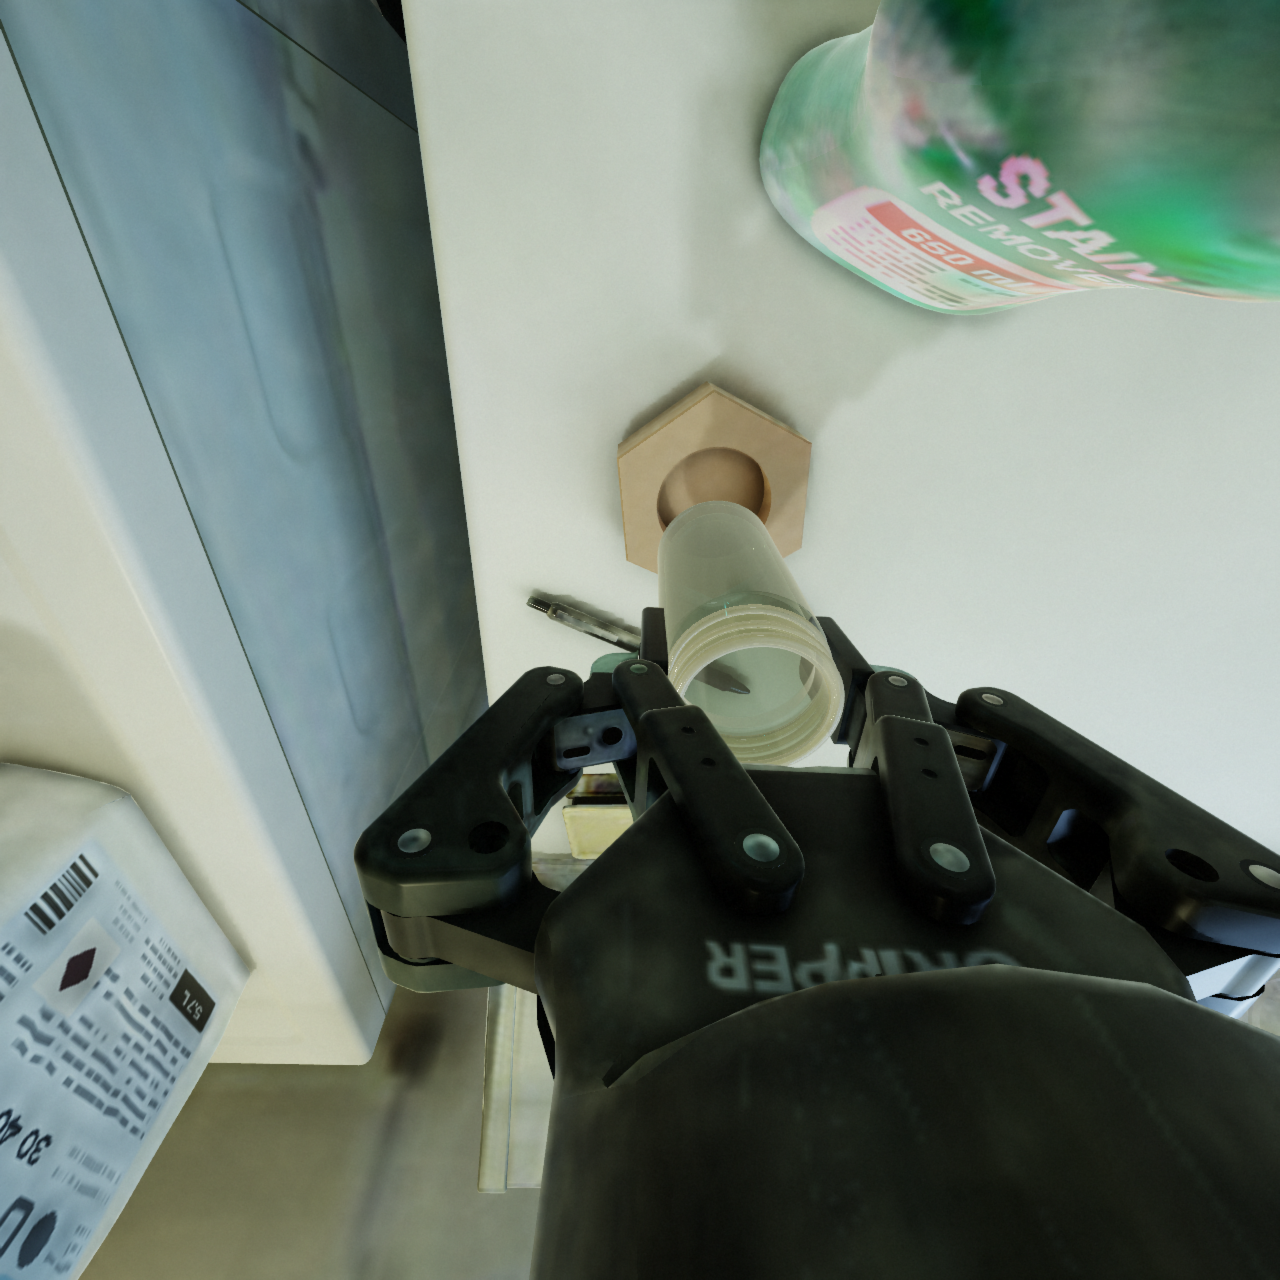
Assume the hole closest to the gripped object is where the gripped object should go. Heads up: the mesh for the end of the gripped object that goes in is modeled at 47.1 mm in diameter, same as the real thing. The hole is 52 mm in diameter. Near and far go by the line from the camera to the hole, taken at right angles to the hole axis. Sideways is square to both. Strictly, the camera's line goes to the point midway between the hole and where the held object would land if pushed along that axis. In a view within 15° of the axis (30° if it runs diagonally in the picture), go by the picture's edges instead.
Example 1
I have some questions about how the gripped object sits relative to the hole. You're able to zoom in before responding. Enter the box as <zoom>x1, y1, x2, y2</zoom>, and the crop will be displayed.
<zoom>500, 360, 960, 820</zoom>
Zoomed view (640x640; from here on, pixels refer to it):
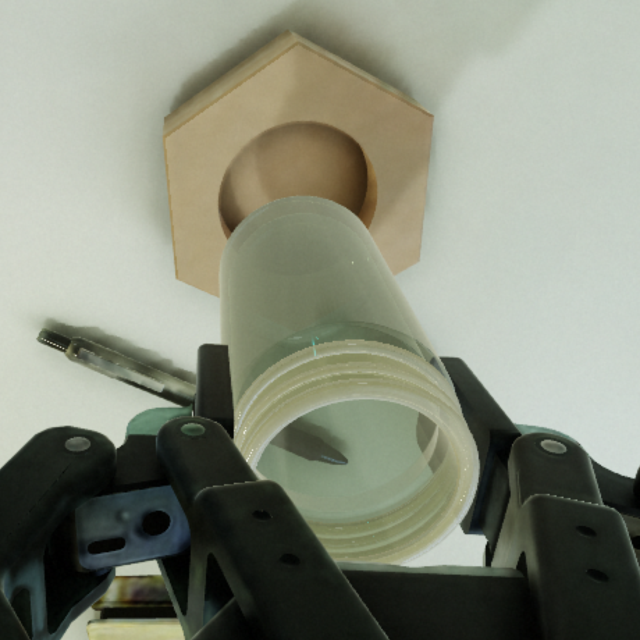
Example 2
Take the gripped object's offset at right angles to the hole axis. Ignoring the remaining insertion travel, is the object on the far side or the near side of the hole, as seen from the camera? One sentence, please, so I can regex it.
It is on the far side.
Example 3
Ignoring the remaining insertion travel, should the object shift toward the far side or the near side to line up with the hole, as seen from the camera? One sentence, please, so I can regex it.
It should shift toward the near side.
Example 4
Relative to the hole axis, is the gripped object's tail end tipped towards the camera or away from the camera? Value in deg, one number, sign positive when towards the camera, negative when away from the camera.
3
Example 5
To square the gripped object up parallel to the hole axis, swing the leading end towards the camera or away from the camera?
Towards
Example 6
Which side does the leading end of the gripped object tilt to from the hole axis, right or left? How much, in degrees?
1° right
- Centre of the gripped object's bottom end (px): (297, 270)
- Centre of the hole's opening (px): (297, 202)
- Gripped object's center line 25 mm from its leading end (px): (306, 303)
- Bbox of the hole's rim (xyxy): [218, 120, 377, 275]
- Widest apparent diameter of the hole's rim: 163 px
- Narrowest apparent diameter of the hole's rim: 150 px
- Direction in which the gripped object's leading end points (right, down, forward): [0.02, -0.50, 0.86]
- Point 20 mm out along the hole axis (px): (305, 224)
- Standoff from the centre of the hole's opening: 29.3 mm
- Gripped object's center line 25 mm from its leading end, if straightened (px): (308, 307)
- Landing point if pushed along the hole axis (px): (285, 234)
